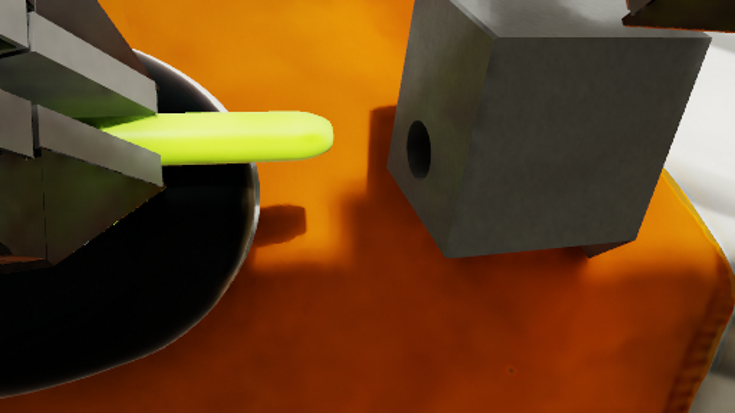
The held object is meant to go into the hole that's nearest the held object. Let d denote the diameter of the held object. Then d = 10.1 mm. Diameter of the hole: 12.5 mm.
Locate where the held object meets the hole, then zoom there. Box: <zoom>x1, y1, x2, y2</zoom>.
<zoom>100, 0, 450, 350</zoom>
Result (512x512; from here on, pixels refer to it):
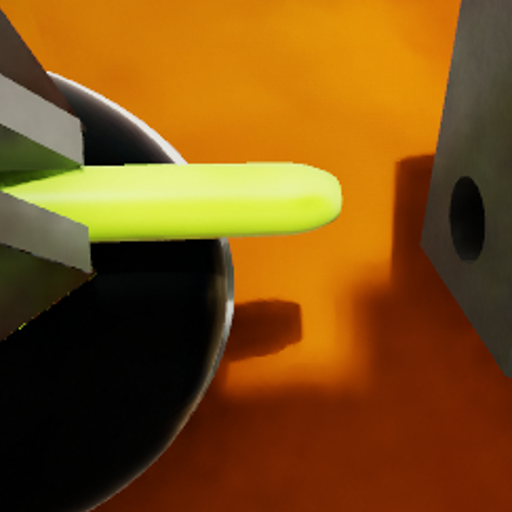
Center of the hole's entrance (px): (466, 220)
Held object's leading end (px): (336, 198)
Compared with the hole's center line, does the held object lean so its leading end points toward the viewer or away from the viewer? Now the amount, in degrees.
1 degree away
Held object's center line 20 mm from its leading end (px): (193, 201)
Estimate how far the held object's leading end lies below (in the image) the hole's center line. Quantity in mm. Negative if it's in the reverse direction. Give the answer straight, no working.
-3.9
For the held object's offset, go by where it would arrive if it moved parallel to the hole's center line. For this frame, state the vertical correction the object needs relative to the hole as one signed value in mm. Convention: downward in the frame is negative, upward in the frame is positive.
-3.9 mm
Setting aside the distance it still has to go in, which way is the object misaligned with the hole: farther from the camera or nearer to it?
Farther
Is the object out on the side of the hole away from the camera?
Yes
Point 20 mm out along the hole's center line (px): (330, 226)
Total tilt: 2 degrees
